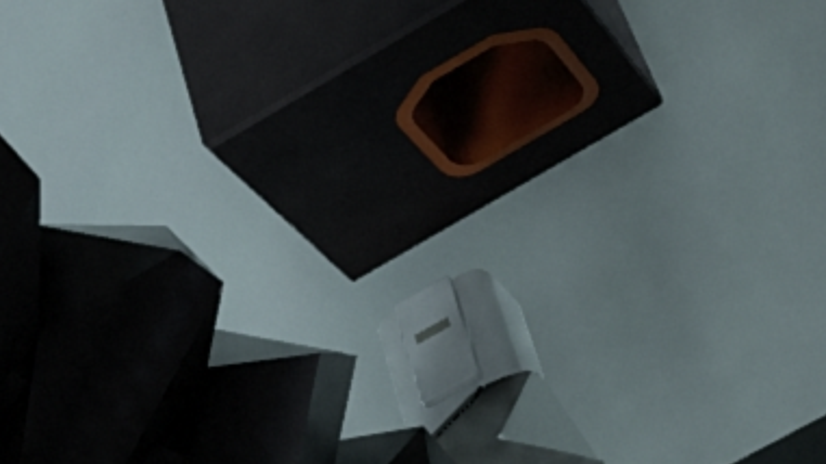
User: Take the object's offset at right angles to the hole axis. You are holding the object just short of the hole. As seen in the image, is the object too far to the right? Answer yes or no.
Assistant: No
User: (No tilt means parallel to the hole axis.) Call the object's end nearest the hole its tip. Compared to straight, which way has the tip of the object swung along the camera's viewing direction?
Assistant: Away from the camera
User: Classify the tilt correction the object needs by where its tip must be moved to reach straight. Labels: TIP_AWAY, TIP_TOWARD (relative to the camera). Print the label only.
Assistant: TIP_TOWARD
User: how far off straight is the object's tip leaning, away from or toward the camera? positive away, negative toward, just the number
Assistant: +3°
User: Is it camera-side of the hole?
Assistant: No.
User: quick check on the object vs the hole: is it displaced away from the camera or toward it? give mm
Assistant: away from the camera, 13 mm
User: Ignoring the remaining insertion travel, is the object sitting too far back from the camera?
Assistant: Yes.
